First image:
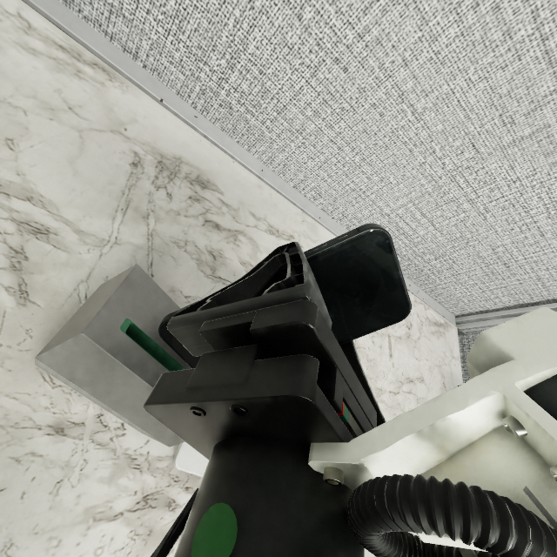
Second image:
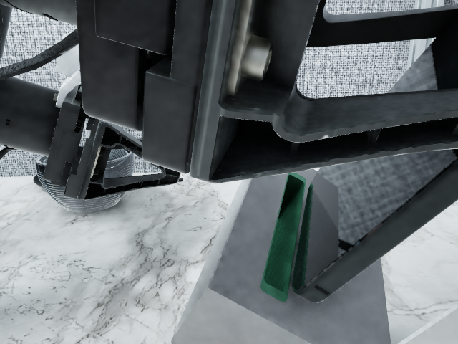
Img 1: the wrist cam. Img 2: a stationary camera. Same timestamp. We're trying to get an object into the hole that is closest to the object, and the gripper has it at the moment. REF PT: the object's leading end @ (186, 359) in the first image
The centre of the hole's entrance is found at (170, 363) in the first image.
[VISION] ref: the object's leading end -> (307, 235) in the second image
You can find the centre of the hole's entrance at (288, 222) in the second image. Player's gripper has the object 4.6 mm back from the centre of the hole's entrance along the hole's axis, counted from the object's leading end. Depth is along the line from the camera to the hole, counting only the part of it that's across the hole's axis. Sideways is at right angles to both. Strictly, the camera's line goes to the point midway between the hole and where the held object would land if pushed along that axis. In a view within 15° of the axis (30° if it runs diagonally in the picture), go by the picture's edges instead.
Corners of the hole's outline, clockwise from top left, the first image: (131, 321), (206, 388), (203, 400), (124, 332)
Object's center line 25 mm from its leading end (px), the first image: (218, 346)
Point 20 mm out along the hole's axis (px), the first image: (195, 353)
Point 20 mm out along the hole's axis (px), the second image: (313, 189)
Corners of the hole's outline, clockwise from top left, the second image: (288, 173), (305, 182), (286, 294), (263, 281)
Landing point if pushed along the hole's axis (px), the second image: (301, 242)
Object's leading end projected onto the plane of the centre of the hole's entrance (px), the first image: (181, 362)
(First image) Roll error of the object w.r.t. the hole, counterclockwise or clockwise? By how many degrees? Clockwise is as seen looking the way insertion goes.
1° counterclockwise
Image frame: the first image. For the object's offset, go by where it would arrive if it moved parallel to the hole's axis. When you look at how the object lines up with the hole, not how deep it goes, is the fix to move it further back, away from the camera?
No
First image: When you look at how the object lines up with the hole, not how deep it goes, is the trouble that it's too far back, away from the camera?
Yes
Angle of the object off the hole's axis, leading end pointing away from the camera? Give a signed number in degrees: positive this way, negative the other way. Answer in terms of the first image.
-5
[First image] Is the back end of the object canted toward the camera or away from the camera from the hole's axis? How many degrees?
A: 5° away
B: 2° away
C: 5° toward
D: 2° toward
A
